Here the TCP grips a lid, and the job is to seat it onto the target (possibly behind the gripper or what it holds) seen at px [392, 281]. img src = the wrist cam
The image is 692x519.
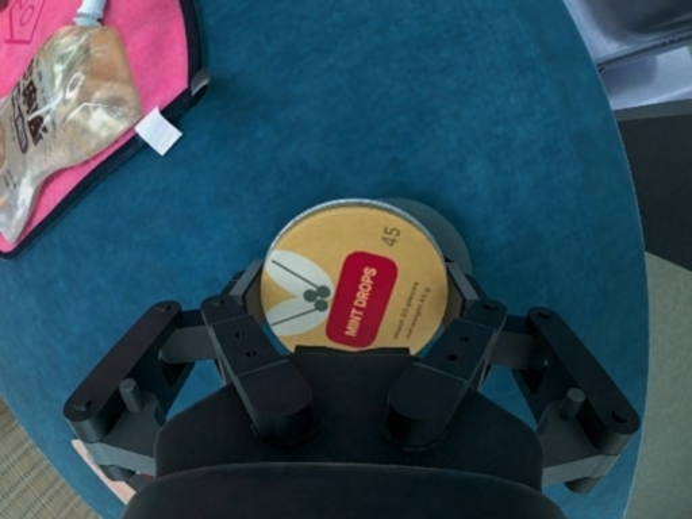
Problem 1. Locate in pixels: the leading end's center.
[354, 291]
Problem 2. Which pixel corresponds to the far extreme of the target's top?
[384, 351]
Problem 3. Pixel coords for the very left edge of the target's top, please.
[311, 274]
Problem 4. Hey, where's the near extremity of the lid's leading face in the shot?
[360, 197]
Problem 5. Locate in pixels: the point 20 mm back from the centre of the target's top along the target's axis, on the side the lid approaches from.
[393, 297]
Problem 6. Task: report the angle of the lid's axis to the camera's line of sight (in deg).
27
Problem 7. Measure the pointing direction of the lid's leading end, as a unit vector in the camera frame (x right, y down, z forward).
[0.03, -0.36, 0.93]
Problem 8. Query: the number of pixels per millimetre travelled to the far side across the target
2.1
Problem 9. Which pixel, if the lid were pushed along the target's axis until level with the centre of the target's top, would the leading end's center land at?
[357, 279]
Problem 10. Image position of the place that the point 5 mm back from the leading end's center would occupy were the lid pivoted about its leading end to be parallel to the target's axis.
[353, 295]
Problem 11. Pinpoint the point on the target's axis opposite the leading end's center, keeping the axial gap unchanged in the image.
[393, 293]
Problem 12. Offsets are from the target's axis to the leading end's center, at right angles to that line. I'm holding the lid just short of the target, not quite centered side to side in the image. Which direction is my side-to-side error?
Leftward.
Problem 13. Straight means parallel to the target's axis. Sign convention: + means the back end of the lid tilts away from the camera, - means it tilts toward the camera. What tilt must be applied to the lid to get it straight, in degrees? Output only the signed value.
-5
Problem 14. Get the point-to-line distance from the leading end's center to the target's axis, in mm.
16.1
